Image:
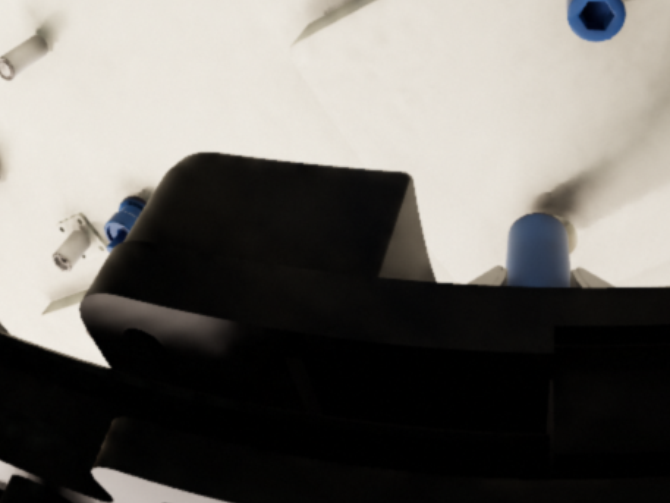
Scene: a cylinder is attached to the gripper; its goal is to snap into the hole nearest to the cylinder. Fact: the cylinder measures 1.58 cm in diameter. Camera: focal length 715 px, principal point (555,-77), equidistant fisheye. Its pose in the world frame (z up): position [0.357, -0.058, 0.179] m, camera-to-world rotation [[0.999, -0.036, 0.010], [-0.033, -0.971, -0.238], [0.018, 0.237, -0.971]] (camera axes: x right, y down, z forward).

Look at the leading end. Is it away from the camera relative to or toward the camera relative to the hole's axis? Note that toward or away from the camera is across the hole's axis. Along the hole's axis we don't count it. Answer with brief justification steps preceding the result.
Leading end at (537,237), hole at (546,239)
Gap along the axis ≈ 7.2 mm
Pushed straight in, it lands at (538,221)
Its miss has a component of 17.8 px toward the camera
Scale that way ≈ 2.79 px/mm
Offset = 17.8 / 2.79 = 6.4 mm
Answer: Toward
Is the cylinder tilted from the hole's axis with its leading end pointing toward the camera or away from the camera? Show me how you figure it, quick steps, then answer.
If it were straight, the cylinder would be seen about 39° from end-on
It's seen about 30° from end-on
Its tail end leans 39 - 30 = 9° toward the camera, so its leading end points away from the camera
Answer: Away
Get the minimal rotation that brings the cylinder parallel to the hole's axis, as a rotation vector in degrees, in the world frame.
[9, -1, 0]
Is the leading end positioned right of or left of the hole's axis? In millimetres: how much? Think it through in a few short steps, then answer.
Leading end at (537,237), hole at (546,239)
Gap along the axis ≈ 7.2 mm
Pushed straight in, it lands at (538,221)
Its miss has a component of 8.8 px left
Scale that way ≈ 3.66 px/mm
Offset = 8.8 / 3.66 = 2.4 mm
Answer: Left, 2.4 mm
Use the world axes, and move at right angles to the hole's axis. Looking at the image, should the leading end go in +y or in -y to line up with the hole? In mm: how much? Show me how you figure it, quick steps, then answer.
Move right ≈ 2.4 mm, along [1.00, -0.04, 0.00]
Move away from the camera ≈ 6.4 mm, along [-0.04, -1.00, 0.00]
y: 2.4 × -0.04 + 6.4 × -1.0 = -6.5 mm
Answer: -y, 6.5 mm
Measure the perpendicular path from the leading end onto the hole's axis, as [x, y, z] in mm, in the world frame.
[2.2, -6.5, 0.0]
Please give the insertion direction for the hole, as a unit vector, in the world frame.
[0.00, 0.00, -1.00]
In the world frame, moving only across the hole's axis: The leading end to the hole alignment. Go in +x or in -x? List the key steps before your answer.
Move right ≈ 2.4 mm, along [1.00, -0.04, 0.00]
Move away from the camera ≈ 6.4 mm, along [-0.04, -1.00, 0.00]
x: 2.4 × 1.0 + 6.4 × -0.04 = 2.1 mm
Answer: +x
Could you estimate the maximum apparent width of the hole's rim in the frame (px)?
62 px
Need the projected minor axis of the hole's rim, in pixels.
47 px
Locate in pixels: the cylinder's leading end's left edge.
(507,237)
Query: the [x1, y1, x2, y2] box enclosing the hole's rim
[515, 215, 577, 261]
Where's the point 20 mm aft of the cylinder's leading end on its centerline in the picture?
(538,277)
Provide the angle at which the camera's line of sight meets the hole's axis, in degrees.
39°
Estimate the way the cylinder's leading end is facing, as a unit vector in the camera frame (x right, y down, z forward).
[-0.02, -0.08, 1.00]
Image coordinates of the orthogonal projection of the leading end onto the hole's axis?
(547,255)
